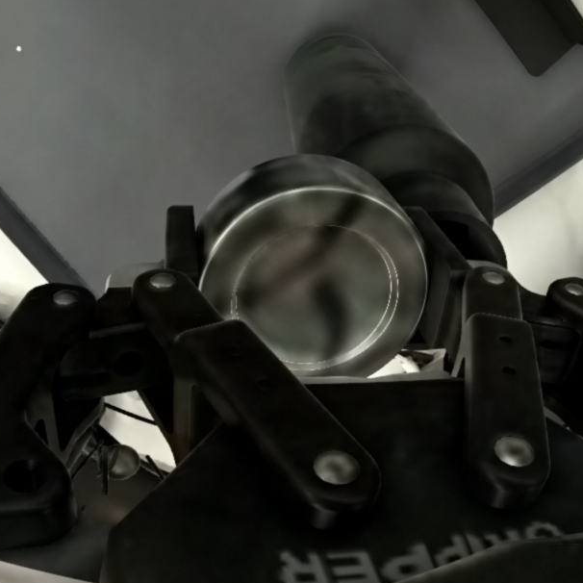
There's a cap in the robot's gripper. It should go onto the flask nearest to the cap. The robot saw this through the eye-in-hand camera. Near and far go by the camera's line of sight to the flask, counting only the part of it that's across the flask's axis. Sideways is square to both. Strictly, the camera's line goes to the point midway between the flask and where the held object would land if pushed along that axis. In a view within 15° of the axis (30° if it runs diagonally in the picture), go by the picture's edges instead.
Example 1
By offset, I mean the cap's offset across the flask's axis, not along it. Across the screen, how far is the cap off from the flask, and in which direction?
33.2 mm to the left
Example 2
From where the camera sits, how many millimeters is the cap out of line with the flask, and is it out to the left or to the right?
33.2 mm, to the left
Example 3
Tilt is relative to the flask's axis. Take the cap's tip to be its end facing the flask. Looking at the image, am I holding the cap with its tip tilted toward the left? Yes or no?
Yes
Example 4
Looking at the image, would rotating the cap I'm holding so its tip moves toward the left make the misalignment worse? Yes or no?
Yes
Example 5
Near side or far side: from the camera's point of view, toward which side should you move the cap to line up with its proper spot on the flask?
Far side
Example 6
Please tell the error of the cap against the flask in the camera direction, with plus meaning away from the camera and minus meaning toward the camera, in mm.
-31.0 mm
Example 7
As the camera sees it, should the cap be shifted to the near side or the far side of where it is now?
the far side
